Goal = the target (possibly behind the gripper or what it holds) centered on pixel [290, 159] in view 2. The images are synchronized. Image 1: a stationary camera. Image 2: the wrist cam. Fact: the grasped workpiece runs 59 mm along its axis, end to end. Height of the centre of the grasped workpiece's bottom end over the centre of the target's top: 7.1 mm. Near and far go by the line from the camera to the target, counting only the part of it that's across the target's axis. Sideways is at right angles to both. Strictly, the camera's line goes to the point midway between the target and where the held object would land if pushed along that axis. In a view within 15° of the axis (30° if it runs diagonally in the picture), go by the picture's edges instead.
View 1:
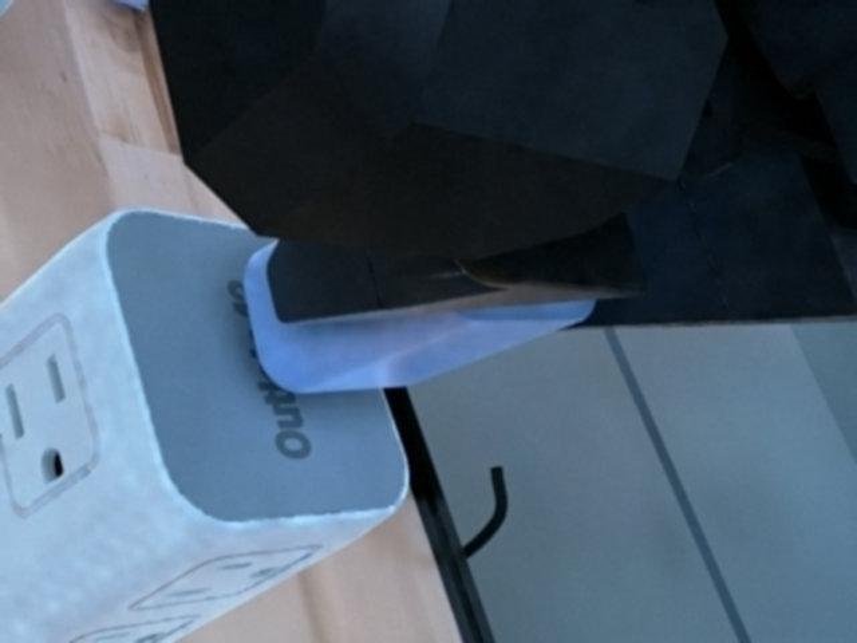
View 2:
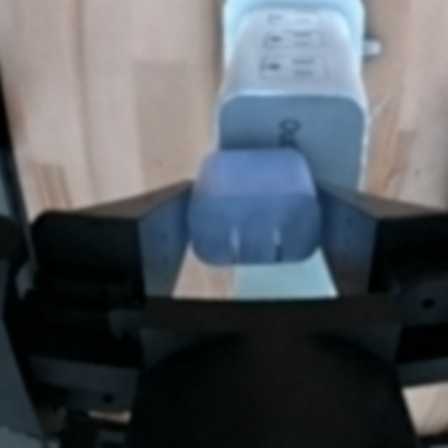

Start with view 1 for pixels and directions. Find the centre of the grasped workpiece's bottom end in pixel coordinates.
(339, 319)
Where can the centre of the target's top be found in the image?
(266, 363)
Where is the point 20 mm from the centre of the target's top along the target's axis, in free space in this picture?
(342, 309)
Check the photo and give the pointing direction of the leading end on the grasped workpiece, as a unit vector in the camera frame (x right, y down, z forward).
[-0.69, 0.29, 0.66]
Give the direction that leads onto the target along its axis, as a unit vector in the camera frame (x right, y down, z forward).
[-0.71, 0.47, 0.53]
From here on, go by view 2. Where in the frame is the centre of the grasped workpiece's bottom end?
(252, 181)
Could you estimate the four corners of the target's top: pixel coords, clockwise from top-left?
(212, 89), (371, 92), (359, 219), (218, 216)
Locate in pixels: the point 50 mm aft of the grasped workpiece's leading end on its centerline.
(255, 242)
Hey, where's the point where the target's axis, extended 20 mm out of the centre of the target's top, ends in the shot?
(289, 187)
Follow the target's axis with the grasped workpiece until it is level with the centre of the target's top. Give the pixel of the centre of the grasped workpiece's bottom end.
(254, 171)
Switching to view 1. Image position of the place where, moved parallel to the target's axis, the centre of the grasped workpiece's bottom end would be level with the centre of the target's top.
(314, 337)
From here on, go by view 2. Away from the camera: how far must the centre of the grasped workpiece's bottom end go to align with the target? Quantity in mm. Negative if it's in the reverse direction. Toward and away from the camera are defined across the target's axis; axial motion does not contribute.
-7.0
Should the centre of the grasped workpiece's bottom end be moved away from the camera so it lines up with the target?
no
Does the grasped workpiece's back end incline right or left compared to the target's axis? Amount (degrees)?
right, 4.8°
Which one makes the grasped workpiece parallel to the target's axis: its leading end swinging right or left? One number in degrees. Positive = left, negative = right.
-4.8
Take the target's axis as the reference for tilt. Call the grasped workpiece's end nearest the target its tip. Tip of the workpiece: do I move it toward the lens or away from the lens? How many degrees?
Toward the lens, 11.4°
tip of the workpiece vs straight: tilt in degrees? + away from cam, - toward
+11.4°
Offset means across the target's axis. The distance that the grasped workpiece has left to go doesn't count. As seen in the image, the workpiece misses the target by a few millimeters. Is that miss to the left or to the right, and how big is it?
To the left, 14.1 mm
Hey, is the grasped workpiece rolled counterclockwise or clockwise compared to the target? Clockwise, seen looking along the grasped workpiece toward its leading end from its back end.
counterclockwise
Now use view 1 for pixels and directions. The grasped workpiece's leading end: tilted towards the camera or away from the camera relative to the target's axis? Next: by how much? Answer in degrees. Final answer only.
away, 10.0°
